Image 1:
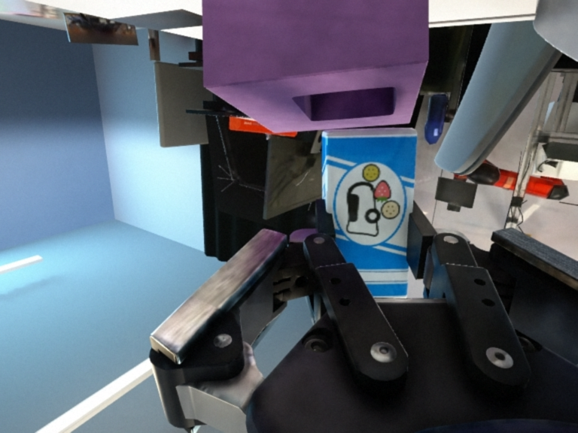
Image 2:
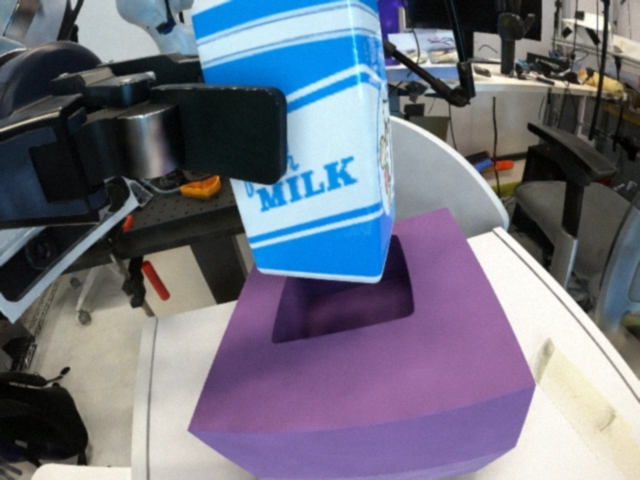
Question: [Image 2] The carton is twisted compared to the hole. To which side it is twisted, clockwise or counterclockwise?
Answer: Clockwise
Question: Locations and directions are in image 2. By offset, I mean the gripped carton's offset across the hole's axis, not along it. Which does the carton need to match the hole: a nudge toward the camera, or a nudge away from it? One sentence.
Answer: It needs a nudge toward the camera.
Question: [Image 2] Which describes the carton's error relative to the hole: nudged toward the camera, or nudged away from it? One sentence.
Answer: It's nudged away from the camera.
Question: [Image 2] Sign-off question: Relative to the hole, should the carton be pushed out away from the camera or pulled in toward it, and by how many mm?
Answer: In toward the camera, 7 mm
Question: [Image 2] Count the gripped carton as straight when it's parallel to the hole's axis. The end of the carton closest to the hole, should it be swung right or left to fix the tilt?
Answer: It should be swung right.
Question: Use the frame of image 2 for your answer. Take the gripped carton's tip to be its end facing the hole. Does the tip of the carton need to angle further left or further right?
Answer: Further right
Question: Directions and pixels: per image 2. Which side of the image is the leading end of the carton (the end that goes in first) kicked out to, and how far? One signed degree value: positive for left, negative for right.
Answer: 12°
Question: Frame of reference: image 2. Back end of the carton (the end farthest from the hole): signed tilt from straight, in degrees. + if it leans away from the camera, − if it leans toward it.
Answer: -6°
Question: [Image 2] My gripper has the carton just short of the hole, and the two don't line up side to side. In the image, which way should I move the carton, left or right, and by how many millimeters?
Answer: Left, 2 mm
